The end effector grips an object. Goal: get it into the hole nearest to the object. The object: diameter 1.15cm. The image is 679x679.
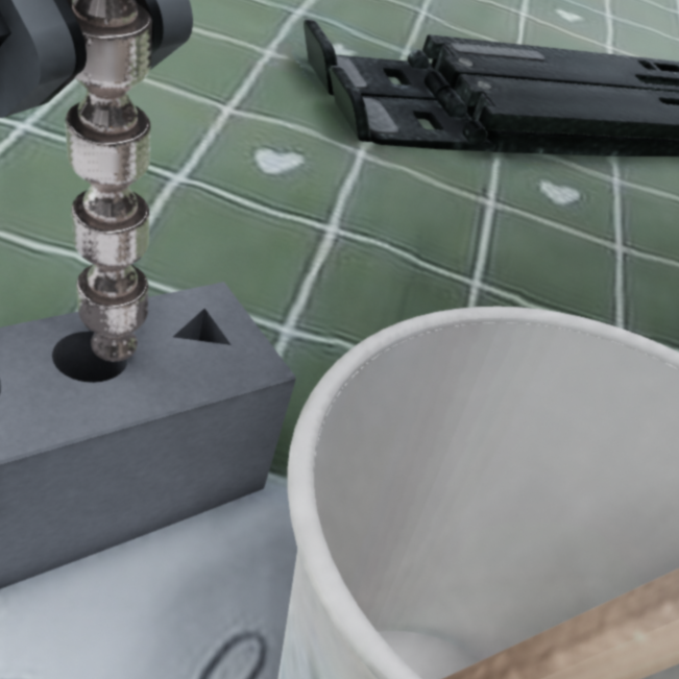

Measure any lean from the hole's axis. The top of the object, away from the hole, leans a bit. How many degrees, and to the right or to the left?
4.5° to the left
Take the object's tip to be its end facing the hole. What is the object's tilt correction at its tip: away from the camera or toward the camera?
The tip needs 3.4° toward the camera.
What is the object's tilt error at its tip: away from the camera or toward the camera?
The tip is off by 3.4° away from the camera.
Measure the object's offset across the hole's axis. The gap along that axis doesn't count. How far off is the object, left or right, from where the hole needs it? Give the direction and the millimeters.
4 mm right
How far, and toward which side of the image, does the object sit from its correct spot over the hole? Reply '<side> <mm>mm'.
right 4mm
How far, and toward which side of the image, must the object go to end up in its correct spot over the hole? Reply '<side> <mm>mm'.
left 4mm
